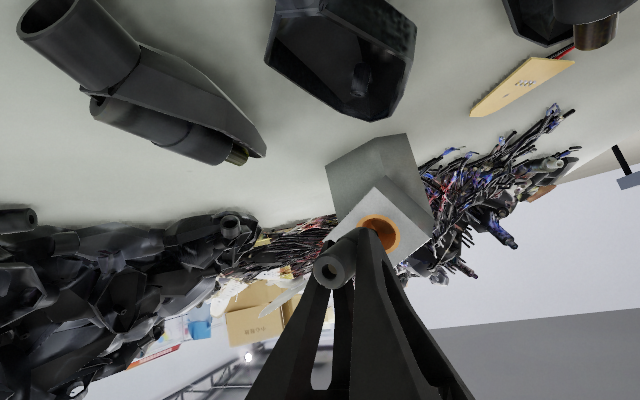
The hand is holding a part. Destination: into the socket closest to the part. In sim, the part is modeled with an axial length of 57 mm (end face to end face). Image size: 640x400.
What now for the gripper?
Tilt the part's back end 2° right and 9° toward the bottom of the picture, pivoting on its leading end. Move the part 2.3 mm right. Then push it straight in.
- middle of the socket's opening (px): [376, 235]
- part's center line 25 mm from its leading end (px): [356, 248]
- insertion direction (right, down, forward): [0.42, -0.28, 0.87]
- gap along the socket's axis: 5.6 mm
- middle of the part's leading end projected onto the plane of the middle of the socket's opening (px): [373, 232]
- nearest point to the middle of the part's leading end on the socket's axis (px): [374, 238]
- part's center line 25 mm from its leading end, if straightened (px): [357, 256]
